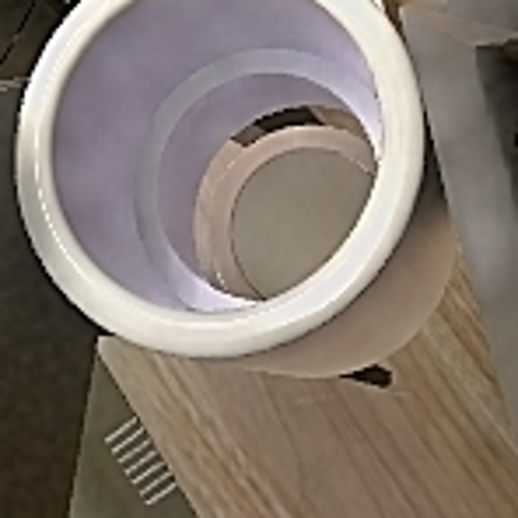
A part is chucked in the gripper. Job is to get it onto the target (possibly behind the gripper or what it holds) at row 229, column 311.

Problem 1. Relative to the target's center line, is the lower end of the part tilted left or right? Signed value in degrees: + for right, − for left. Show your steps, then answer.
Lower end at [308, 221]
30 mm back along its center line: [247, 166]
If it were straight, that would be at [287, 186]
The difference has a component of 40.2 px left
At about 11.15 px/mm, that's 40.2 / 11.15 = 3.6 mm
Its rear end leans asin(3.6 / 30) = 7° that way, so its lower end points right
So: +7
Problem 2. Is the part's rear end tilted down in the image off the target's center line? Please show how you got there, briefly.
Lower end at [308, 221]
30 mm back along its center line: [247, 166]
If it were straight, that would be at [287, 186]
The difference has a component of 21.1 px up in the image
At about 11.29 px/mm, that's 21.1 / 11.29 = 1.9 mm
Its rear end leans asin(1.9 / 30) = 4° that way, so its lower end points down in the image
So: No
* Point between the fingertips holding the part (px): [242, 73]
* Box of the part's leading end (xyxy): [170, 82, 457, 378]
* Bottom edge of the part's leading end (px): [313, 378]
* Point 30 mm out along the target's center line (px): [294, 200]
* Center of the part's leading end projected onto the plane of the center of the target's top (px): [313, 231]
